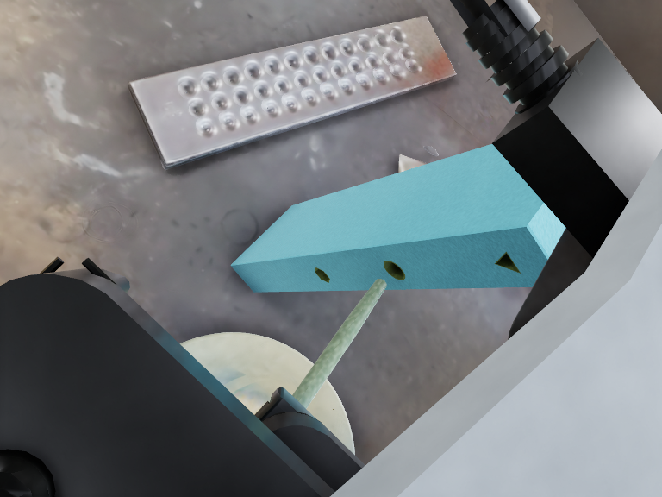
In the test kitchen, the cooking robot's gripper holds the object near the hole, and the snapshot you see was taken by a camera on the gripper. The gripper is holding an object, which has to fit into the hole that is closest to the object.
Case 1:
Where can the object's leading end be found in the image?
(382, 281)
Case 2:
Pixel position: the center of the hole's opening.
(394, 270)
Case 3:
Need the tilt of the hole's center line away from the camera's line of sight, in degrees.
62.4°
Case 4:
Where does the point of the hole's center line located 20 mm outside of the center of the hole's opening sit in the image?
(357, 314)
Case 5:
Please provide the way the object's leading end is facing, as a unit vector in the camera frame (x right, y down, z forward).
[0.49, -0.59, 0.64]
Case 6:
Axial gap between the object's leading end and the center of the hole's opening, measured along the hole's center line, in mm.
5.5 mm
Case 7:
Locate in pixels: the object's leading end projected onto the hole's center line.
(384, 281)
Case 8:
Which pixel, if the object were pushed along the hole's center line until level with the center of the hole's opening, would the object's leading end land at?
(392, 270)
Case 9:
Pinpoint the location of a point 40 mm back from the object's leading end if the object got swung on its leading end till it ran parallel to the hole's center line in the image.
(303, 374)
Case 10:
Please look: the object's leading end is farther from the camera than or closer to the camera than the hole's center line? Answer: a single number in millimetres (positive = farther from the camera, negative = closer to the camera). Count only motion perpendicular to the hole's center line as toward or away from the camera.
+0.6
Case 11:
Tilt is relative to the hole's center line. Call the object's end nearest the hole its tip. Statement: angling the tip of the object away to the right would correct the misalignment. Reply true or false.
true
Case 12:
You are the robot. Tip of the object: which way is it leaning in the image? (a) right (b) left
b
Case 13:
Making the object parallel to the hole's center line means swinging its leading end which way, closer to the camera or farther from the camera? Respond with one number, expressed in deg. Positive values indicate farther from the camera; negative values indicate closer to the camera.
-14.4
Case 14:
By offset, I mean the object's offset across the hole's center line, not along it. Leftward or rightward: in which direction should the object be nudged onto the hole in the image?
Rightward
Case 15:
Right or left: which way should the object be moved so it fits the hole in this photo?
right
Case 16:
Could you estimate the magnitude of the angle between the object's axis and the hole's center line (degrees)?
15.1°
